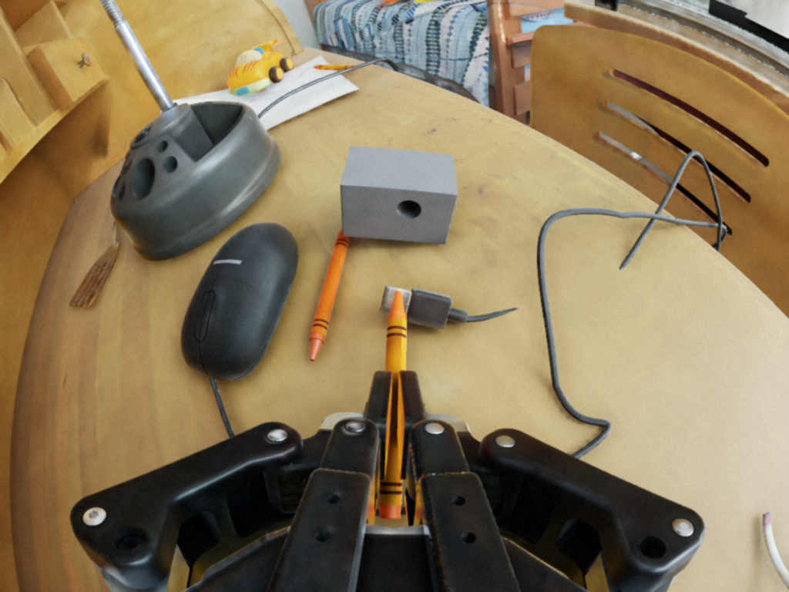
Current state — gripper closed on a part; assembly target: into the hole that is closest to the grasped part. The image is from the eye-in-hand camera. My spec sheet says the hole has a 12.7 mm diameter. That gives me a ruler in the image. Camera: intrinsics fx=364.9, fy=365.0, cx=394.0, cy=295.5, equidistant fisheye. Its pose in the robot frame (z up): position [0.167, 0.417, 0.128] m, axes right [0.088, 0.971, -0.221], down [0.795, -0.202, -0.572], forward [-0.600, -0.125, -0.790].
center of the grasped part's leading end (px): [398, 291]
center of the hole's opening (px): [408, 209]
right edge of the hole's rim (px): [421, 210]
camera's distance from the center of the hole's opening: 18.9 cm
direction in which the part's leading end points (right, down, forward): [0.04, -0.88, 0.48]
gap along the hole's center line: 50.6 mm
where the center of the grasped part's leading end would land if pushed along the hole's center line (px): [402, 212]
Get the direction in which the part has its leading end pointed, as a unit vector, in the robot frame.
[-0.98, 0.15, 0.12]
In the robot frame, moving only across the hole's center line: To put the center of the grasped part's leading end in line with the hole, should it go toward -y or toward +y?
+y
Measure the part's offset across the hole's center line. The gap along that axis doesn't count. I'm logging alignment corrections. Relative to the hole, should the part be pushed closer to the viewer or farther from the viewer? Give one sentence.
It should be pushed closer to the viewer.
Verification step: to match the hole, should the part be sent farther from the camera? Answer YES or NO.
NO
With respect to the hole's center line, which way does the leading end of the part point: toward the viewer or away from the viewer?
toward
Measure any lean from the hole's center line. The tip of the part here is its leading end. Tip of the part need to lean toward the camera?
No
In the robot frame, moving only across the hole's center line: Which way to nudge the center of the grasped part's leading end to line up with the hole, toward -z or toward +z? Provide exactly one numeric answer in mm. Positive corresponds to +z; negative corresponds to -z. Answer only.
1.0
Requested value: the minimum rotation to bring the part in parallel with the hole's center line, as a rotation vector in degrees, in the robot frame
[-1, -7, 1]
